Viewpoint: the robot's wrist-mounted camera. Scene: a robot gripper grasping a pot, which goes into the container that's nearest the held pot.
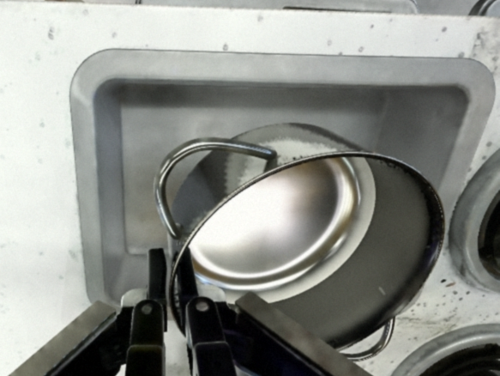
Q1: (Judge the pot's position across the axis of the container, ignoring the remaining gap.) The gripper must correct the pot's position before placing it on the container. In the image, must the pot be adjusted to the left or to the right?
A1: To the right

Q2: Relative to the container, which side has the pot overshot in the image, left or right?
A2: Left

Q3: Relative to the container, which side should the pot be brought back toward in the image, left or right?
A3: Right

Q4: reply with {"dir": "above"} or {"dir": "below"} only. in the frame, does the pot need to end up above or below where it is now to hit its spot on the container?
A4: {"dir": "below"}

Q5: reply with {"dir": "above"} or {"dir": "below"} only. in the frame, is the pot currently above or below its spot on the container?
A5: {"dir": "above"}

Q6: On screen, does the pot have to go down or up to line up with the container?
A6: Down

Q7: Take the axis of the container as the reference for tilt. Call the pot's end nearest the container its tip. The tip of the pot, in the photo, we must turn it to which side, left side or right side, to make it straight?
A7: right

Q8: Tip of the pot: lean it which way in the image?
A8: Right

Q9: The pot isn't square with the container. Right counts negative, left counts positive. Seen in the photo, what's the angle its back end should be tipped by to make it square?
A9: 5°

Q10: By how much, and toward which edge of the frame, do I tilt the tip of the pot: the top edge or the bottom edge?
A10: 9° toward the bottom edge
